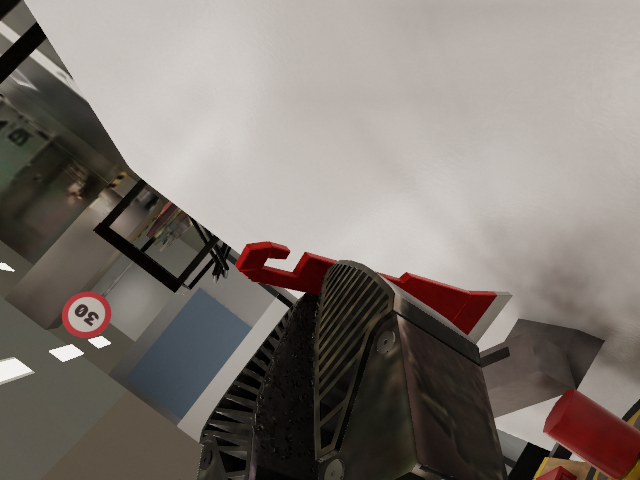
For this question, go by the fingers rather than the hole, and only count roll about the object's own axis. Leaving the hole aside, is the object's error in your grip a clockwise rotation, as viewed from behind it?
No
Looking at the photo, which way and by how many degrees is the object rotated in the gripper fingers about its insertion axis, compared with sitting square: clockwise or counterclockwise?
counterclockwise, 23°
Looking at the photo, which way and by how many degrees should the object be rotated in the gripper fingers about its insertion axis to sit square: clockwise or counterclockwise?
clockwise, 23°
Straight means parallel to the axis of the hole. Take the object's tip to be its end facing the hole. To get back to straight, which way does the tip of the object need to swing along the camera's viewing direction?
Toward the camera
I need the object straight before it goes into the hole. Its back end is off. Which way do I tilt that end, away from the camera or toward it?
Away from the camera.
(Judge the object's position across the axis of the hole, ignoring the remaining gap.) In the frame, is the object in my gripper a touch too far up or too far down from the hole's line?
up
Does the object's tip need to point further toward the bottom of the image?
Yes
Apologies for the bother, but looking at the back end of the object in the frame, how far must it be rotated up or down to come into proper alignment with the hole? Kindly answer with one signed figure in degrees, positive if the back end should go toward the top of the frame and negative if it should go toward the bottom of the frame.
+8°
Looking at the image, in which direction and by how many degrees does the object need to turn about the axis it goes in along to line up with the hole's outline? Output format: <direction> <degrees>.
clockwise 29
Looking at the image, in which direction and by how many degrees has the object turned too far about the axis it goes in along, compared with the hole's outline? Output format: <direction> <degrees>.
counterclockwise 29
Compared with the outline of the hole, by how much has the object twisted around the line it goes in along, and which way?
Anticlockwise, 29°.
